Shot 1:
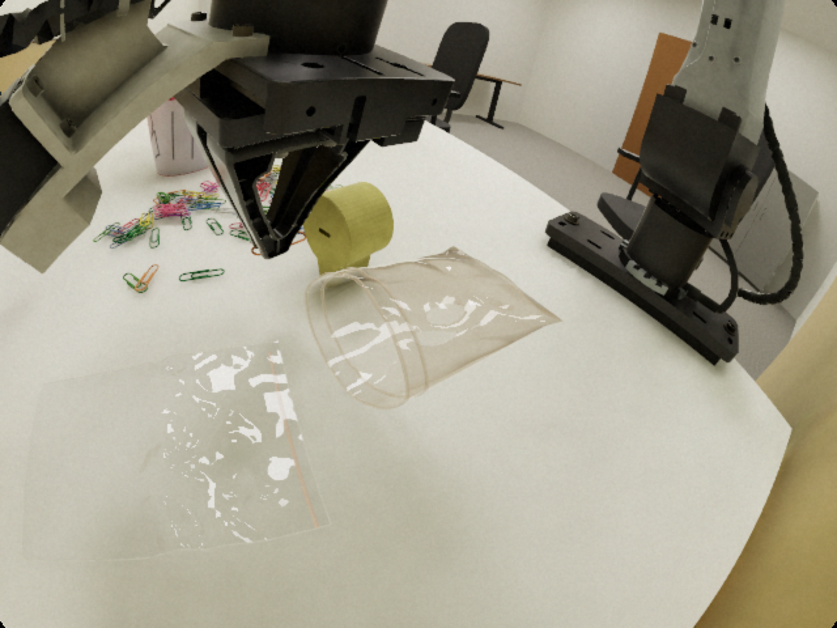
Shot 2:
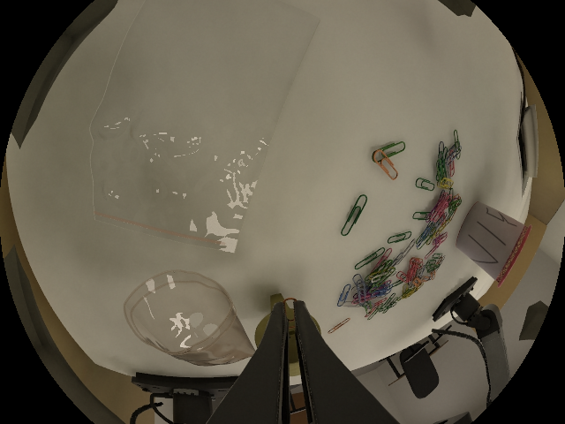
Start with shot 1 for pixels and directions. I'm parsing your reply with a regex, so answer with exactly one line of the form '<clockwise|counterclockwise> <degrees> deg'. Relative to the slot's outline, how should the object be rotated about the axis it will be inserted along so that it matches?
counterclockwise 11 deg

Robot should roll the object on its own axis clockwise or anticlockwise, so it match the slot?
anticlockwise

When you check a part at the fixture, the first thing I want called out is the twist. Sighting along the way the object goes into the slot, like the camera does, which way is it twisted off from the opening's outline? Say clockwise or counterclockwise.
clockwise

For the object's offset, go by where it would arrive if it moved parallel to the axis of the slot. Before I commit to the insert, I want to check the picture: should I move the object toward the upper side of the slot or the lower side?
Move it toward the lower side in the picture.

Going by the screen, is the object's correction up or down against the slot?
The correction is down on the screen.

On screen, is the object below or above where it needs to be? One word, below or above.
above
